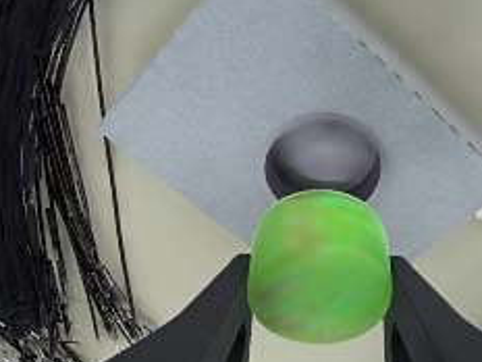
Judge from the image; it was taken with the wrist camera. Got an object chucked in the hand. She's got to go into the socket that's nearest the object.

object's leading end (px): (319, 242)
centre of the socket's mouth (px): (322, 171)
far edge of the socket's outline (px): (322, 218)
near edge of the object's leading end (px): (319, 188)
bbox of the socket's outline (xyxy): [264, 118, 381, 217]
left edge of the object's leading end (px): (253, 241)
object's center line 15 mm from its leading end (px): (319, 288)
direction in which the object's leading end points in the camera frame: [0.06, -0.36, 0.93]
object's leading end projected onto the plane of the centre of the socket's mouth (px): (320, 177)
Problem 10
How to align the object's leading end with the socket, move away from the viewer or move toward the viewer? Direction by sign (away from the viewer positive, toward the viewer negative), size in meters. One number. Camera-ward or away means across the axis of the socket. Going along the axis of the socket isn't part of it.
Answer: -0.0020
